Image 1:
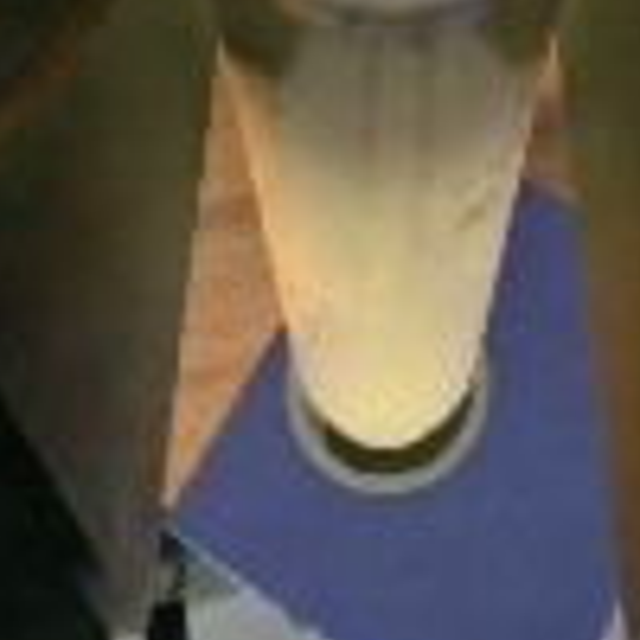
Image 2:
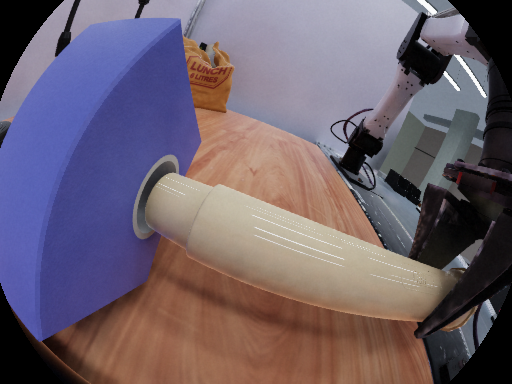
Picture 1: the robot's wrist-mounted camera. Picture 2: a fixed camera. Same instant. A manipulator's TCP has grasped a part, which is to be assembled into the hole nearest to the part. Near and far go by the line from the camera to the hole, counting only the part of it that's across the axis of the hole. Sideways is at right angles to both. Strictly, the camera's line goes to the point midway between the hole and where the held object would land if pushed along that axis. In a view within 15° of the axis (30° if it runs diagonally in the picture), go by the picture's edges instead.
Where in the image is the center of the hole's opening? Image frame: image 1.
(387, 379)

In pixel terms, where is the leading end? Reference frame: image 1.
(385, 374)

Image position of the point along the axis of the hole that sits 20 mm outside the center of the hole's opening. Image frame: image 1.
(375, 349)

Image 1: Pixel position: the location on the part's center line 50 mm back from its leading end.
(385, 290)

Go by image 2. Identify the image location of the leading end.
(162, 200)

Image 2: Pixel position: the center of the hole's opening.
(158, 197)

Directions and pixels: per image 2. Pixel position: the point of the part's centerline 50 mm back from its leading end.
(273, 249)

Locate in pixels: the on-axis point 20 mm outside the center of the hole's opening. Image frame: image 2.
(201, 215)

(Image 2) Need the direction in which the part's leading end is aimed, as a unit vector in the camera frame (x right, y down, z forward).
[-0.92, -0.38, 0.02]

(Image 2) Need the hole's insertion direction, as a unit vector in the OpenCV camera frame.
[-0.93, -0.35, -0.08]

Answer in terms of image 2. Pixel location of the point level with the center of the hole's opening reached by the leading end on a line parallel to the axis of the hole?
(158, 198)

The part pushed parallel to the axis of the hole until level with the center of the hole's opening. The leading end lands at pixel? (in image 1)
(386, 377)

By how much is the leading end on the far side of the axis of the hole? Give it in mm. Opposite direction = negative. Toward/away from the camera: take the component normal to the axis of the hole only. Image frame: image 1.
0.4

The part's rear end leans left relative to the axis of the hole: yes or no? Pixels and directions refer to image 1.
No

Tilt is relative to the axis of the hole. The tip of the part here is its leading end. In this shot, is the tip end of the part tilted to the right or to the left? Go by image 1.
It's tilted to the left.
